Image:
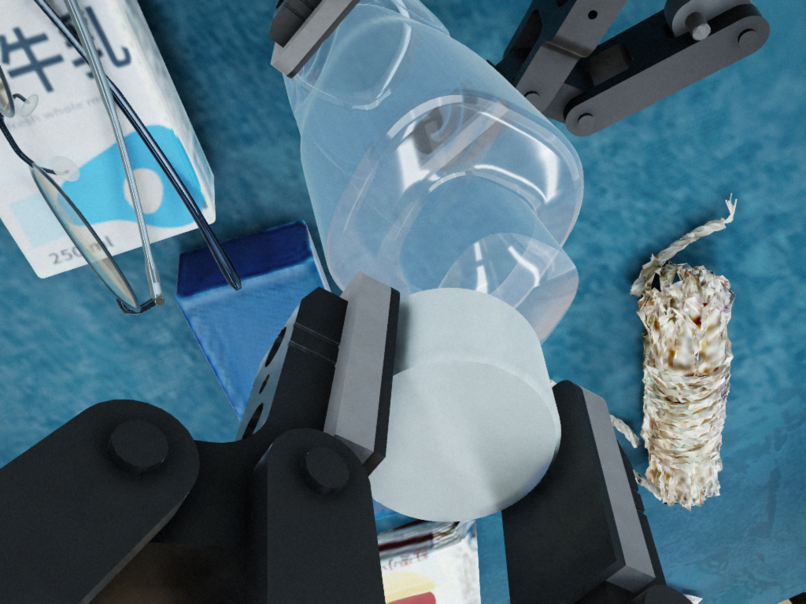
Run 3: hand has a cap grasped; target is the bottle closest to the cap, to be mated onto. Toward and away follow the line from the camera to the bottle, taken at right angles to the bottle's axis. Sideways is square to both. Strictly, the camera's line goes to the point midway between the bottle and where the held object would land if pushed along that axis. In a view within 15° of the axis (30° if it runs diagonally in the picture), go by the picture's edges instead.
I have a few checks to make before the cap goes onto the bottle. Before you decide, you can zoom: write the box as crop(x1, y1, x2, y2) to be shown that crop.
crop(230, 154, 680, 604)
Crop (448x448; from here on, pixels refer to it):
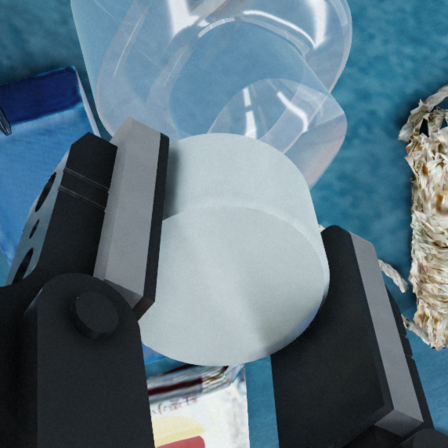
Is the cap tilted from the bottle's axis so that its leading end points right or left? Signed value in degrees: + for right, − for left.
11
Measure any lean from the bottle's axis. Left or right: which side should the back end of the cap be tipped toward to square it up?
Right
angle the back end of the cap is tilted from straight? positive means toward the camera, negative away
+7°
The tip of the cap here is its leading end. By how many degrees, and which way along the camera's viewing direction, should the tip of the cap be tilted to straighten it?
7° toward the camera
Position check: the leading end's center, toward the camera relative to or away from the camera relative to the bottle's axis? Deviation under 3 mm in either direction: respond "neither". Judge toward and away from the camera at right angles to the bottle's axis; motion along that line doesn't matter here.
Away
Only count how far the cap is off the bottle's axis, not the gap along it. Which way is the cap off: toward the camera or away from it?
Away from the camera, 4.2 mm.
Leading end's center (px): (214, 218)
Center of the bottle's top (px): (271, 149)
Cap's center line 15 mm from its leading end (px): (218, 277)
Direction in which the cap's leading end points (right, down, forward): [0.01, -0.53, 0.85]
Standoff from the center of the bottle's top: 4.8 mm
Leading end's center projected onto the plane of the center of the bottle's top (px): (207, 201)
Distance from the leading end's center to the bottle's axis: 14.8 mm
